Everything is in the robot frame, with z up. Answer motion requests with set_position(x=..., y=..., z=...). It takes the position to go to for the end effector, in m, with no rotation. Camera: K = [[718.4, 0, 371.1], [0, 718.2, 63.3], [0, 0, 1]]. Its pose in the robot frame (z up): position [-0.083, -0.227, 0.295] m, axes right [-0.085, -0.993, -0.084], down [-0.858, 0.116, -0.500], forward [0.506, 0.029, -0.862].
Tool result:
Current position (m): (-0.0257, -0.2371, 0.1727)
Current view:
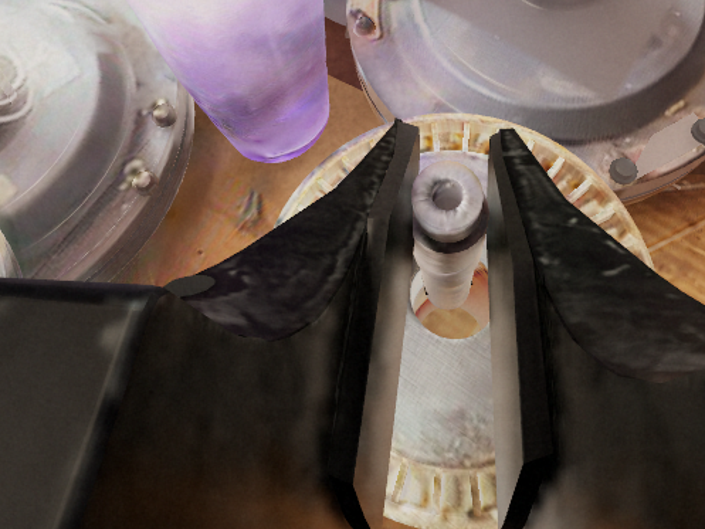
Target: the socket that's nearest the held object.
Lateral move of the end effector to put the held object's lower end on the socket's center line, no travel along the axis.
set_position(x=-0.0276, y=-0.2388, z=0.1727)
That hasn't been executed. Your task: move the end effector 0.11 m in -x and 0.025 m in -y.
set_position(x=-0.1357, y=-0.2621, z=0.1727)
